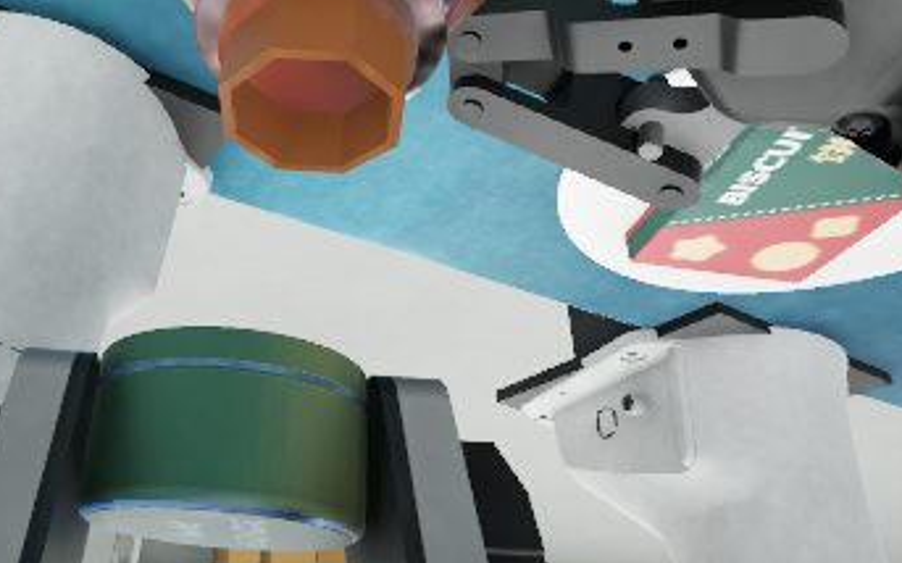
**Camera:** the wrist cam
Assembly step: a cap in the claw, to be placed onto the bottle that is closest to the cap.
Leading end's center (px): [234, 374]
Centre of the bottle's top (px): [310, 116]
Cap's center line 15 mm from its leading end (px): [219, 525]
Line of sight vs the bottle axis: 49 degrees
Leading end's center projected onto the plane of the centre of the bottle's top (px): [262, 161]
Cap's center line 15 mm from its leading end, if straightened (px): [215, 522]
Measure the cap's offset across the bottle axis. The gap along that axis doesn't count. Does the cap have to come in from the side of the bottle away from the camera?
Yes
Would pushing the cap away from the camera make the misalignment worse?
Yes
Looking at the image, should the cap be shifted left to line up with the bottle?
No
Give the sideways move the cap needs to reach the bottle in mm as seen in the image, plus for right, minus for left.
+5.3 mm
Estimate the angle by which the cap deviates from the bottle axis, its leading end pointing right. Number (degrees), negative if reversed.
-2
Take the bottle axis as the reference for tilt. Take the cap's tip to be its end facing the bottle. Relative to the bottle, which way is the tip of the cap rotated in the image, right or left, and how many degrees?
Left, 2 degrees
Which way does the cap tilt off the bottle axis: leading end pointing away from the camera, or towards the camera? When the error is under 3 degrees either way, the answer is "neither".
Towards
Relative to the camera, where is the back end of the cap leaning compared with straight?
Away from the camera
